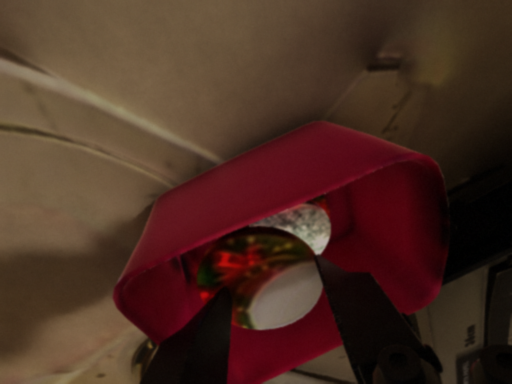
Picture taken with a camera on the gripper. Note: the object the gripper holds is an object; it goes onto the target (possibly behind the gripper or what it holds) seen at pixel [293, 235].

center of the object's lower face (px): (259, 279)
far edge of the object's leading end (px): (276, 322)
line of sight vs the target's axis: 43°
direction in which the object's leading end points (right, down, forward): [0.02, -0.39, 0.92]
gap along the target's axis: 28 mm
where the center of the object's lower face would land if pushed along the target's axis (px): (248, 237)

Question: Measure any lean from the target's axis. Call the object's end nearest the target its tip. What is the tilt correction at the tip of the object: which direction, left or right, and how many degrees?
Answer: Left, 9°

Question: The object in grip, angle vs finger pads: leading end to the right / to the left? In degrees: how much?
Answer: Can't tell exactly from this view: somewhere between 18° left and 14° right. I'd look again from closer, or from another side.

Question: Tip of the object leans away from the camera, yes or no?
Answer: Yes

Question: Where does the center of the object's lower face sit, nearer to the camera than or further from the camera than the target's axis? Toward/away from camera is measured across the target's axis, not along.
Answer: nearer

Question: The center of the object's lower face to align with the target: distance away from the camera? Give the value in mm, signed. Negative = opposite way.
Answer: +10
